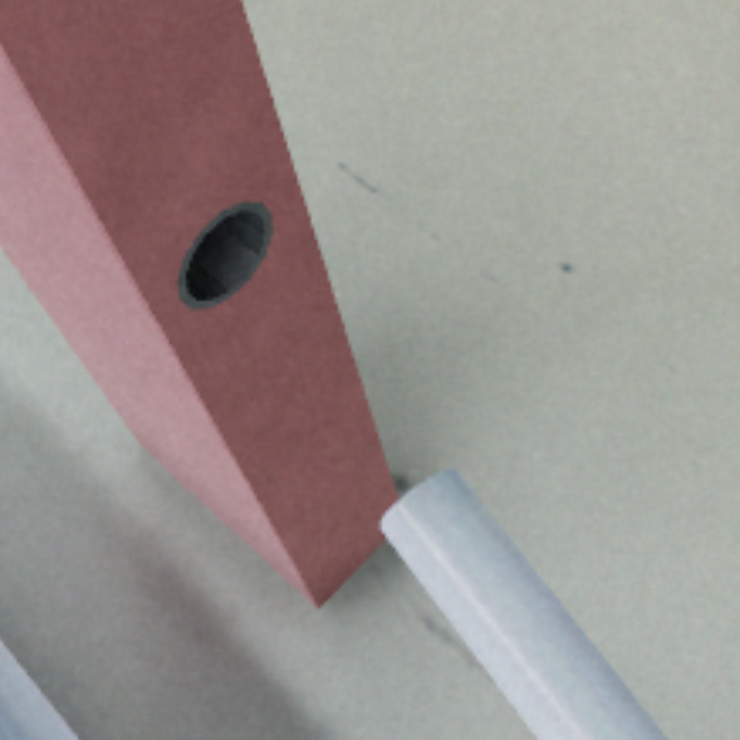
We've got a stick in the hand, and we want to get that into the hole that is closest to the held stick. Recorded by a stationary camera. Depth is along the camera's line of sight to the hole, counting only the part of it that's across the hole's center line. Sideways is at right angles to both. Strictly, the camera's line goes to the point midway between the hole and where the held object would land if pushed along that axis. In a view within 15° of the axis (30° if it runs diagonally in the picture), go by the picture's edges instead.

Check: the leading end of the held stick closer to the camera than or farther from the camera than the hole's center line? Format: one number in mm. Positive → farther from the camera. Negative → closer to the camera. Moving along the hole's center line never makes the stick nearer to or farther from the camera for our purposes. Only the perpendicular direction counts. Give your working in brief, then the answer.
Leading end at [416, 496], hole at [226, 256]
Gap along the axis ≈ 24.7 mm
Pushed straight in, it lands at [212, 325]
Its miss has a component of 32.9 px farther from the camera
Scale that way ≈ 5.98 px/mm
Offset = 32.9 / 5.98 = 5.5 mm
Answer: 5.5

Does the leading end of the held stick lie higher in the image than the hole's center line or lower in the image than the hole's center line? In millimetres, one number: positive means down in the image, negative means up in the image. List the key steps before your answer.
Leading end at [416, 496], hole at [226, 256]
Gap along the axis ≈ 24.7 mm
Pushed straight in, it lands at [212, 325]
Its miss has a component of 62.9 px down in the image
Scale that way ≈ 11.54 px/mm
Offset = 62.9 / 11.54 = 5.5 mm
Answer: 5.5

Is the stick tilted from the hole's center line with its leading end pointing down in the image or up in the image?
up

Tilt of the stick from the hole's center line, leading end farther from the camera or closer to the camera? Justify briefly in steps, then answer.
If it were straight, the stick would be seen about 71° from end-on
It's seen about 79° from end-on
Its back end leans 79 - 71 = 8° farther from the camera, so its leading end points closer to the camera
Answer: closer
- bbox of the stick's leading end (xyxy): [378, 466, 454, 526]
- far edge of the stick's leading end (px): [425, 500]
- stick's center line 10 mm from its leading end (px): [494, 597]
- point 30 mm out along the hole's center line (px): [495, 469]
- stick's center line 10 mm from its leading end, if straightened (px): [512, 576]
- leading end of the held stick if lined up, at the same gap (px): [442, 427]
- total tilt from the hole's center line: 15°
